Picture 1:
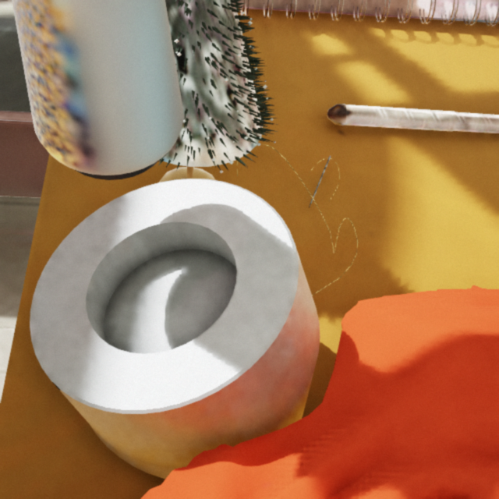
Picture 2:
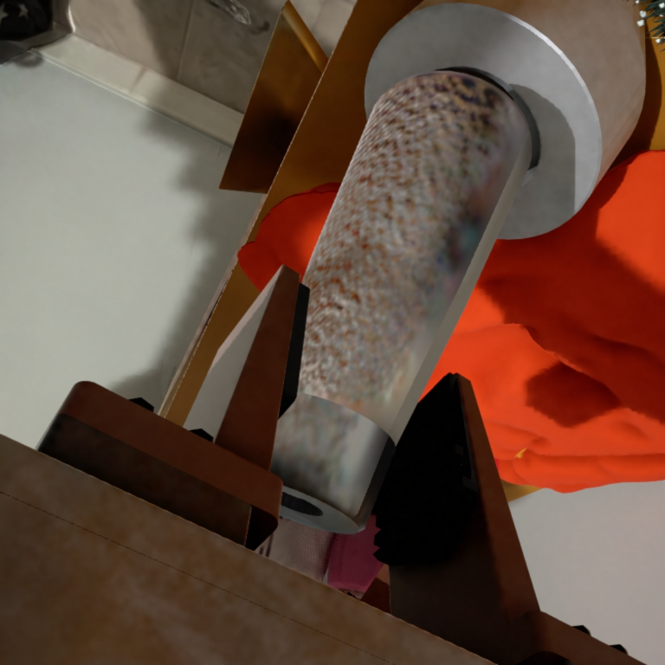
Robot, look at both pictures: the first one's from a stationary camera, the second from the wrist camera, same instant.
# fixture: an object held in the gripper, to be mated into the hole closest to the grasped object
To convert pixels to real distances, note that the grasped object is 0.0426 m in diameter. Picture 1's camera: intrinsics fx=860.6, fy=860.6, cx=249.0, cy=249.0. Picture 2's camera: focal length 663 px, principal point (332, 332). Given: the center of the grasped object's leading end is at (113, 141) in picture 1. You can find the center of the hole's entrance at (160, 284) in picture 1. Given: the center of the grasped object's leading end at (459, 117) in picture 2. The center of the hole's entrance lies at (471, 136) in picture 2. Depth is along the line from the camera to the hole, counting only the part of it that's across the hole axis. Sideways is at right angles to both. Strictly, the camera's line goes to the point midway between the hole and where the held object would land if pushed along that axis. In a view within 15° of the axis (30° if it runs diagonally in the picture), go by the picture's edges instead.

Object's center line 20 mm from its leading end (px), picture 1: (105, 91)
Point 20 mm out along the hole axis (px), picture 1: (138, 245)
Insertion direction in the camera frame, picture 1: [0.24, 0.59, 0.77]
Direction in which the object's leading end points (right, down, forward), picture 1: [-0.01, 0.60, 0.80]
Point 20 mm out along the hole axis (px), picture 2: (441, 169)
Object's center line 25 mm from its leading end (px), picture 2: (430, 185)
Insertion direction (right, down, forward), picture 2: [0.57, -0.67, 0.47]
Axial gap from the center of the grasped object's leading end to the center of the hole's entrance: 32.1 mm
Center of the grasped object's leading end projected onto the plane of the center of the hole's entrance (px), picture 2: (513, 59)
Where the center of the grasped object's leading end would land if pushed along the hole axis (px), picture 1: (148, 208)
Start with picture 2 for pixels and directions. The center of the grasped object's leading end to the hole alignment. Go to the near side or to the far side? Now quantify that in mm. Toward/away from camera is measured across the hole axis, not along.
30.9 mm to the far side
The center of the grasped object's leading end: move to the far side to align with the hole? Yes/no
Yes
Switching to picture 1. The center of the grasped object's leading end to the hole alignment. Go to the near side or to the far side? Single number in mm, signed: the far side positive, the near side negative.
-30.5
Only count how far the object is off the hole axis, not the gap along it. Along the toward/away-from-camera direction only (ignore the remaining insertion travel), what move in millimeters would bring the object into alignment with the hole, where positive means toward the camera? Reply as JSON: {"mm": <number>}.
{"mm": 30.5}
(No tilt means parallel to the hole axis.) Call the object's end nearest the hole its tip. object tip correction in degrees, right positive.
13
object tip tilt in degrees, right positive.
-13
